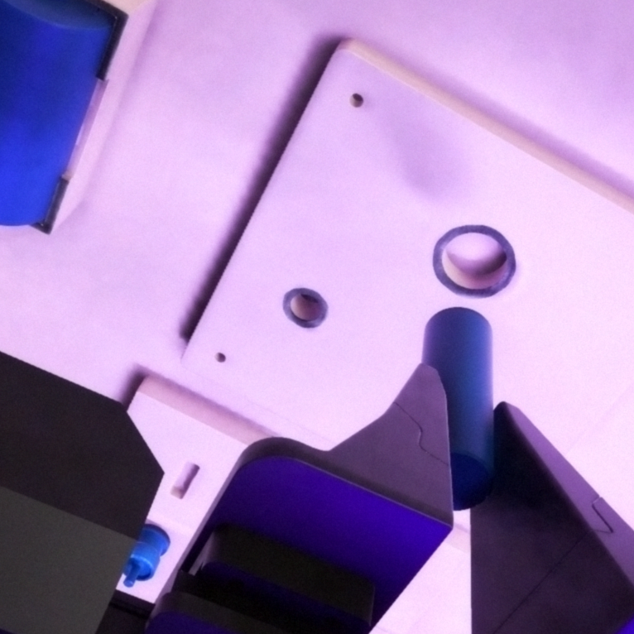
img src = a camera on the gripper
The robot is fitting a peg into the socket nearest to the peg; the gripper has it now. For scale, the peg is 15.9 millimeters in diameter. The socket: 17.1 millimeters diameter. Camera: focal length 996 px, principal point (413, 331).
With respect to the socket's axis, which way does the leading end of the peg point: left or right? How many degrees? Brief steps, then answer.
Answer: Leading end at (458, 334)
30 mm back along its center line: (454, 417)
If it were straight, that would be at (443, 414)
The difference has a component of 11.7 px right
At about 4.88 px/mm, that's 11.7 / 4.88 = 2.4 mm
Its rear end leans asin(2.4 / 30) = 5° that way, so its leading end points left
=> Left, 5°
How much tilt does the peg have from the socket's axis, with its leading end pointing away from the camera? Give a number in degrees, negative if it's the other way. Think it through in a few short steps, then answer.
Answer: If it were straight, the peg would be seen about 34° from end-on
It's seen about 34° from end-on
Its rear end leans 34 - 34 = 0°
=> 0
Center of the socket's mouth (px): (474, 262)
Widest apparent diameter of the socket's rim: 66 px
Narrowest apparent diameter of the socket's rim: 57 px
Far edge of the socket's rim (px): (469, 290)
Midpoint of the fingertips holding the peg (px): (466, 399)
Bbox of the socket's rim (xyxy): [441, 232, 507, 290]
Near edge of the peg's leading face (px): (463, 306)
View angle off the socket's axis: 30°
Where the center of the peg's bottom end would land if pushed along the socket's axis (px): (472, 260)
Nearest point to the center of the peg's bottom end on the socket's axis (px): (460, 336)
